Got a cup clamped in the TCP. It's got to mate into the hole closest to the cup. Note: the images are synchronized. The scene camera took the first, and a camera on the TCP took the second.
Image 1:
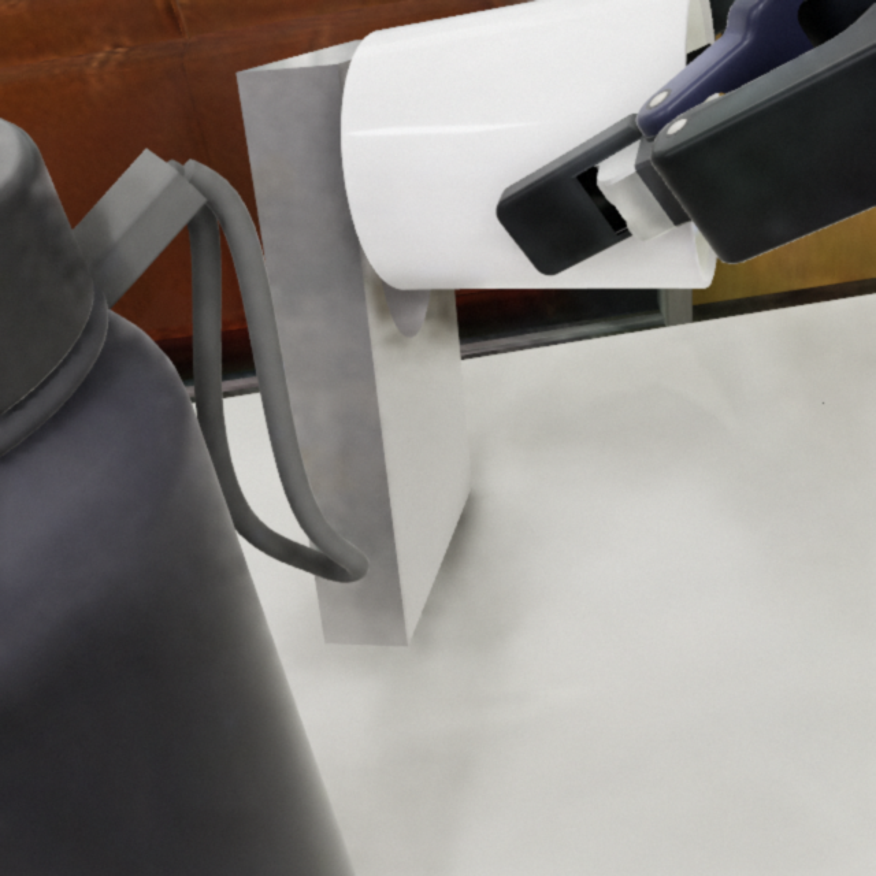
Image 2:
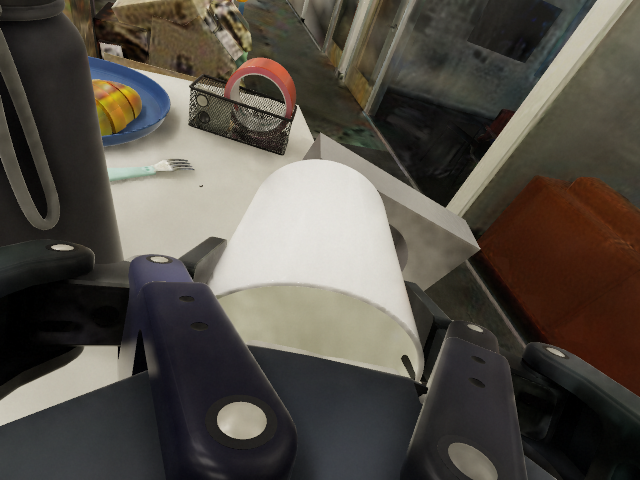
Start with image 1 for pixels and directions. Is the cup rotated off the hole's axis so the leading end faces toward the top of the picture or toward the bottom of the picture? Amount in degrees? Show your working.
Leading end at (392, 163)
30 mm back along its center line: (503, 153)
If it were straight, that would be at (506, 156)
The difference has a component of 3.2 px toward the top of the picture
At about 4.08 px/mm, that's 3.2 / 4.08 = 0.8 mm
Its tail end leans asin(0.8 / 30) = 2° that way, so its leading end points toward the bottom of the picture
Final answer: 2 degrees down
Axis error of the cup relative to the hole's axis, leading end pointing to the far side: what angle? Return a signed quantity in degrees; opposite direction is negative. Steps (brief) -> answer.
If it were straight, the cup would be seen about 75° from end-on
It's seen about 68° from end-on
Its tail end leans 75 - 68 = 7° to the near side, so its leading end points to the far side
Final answer: 7
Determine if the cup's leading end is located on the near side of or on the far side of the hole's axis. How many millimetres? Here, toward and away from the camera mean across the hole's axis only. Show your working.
Image 1: leading end at (392, 163), hole at (406, 218)
Image 2: leading end at (318, 220), hole at (347, 261)
Let g be the gap along the axis, d the offset away from image 1's camera, and s the offset downward in image 1
s ≈ -15.1 mm
In image 1 it looks -2.9 mm out along the axis: 0.97 g + 0.24 d + 0.01 s = -2.9
In image 2 it looks -12.3 mm across the axis (right is positive): 0.65 d - 0.76 s = -12.3
Solving: g = 6.2 mm, d = -36.6 mm
Final answer: 36.6 mm to the near side
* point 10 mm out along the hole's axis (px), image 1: (439, 217)
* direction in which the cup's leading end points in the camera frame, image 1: [-0.94, 0.00, 0.34]
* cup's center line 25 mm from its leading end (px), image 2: (314, 252)
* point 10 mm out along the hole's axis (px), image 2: (348, 274)
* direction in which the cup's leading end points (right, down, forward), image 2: [0.07, -0.60, 0.79]
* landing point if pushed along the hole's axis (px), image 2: (318, 213)
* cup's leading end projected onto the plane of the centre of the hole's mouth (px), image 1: (369, 165)
